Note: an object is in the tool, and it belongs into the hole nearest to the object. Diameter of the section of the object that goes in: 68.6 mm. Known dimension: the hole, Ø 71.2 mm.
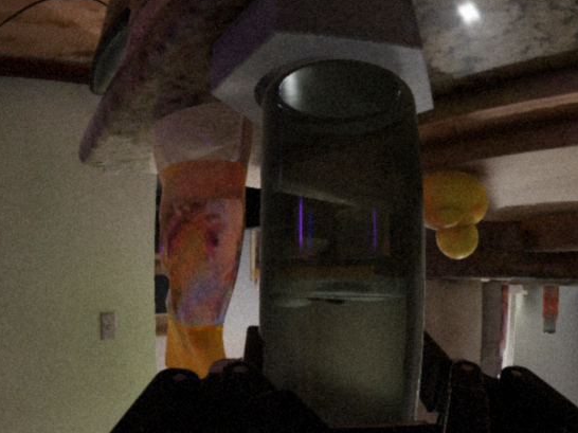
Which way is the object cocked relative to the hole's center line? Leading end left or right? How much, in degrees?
right, 1°
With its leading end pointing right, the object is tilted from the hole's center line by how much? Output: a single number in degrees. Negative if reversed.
+1
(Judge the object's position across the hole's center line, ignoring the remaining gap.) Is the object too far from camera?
No
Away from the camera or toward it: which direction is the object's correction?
Away from the camera.
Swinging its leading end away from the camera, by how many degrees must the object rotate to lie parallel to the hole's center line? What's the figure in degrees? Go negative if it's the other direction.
-1
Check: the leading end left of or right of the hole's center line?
right
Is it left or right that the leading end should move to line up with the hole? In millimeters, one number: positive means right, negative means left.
-4.6
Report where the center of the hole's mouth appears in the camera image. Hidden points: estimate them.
(328,96)
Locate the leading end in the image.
(338,92)
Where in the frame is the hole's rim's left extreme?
(255,100)
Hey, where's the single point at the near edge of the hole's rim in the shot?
(324,55)
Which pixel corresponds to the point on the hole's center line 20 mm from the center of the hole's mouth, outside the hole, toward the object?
(330,132)
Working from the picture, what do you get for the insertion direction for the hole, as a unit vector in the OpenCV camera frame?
[0.00, -1.00, -0.05]
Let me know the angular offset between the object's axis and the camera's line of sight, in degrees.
61°
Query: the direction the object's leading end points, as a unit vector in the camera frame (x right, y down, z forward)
[0.01, -1.00, -0.04]
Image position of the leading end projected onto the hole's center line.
(328,102)
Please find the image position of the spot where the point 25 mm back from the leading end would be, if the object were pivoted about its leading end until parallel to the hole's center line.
(341,141)
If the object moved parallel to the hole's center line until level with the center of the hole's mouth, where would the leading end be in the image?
(337,86)
